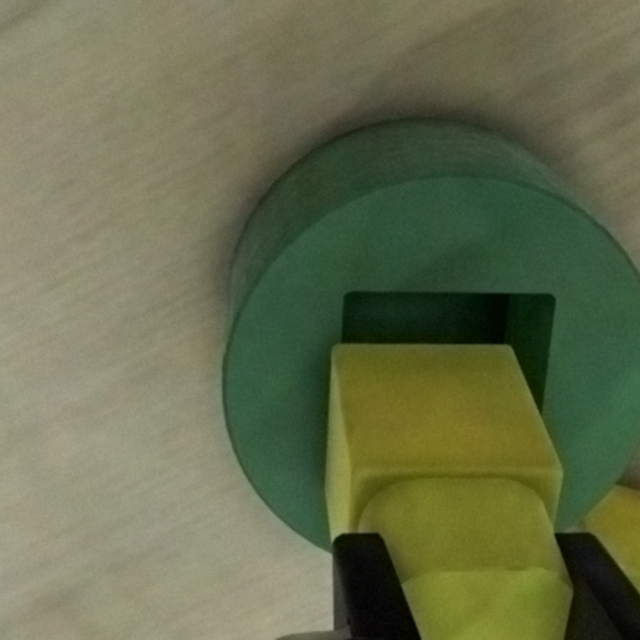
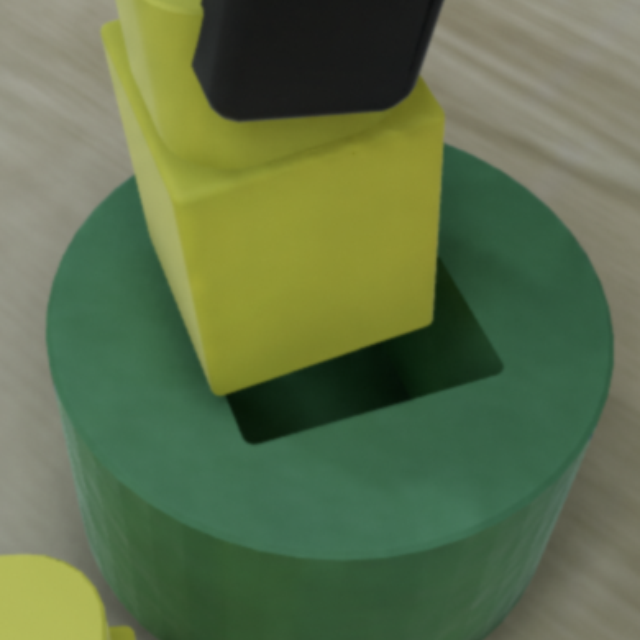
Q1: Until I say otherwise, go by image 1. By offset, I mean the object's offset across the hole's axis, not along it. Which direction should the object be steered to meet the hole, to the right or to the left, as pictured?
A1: It should be steered to the right.
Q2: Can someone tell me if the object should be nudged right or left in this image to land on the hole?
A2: It should be nudged right.
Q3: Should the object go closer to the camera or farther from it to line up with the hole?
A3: Closer
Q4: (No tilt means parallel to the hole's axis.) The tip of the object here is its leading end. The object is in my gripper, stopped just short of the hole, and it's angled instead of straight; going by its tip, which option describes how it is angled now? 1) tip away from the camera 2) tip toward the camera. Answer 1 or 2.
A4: 2
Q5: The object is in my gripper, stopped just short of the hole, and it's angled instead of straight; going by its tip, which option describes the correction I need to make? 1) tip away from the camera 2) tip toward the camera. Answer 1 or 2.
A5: 1
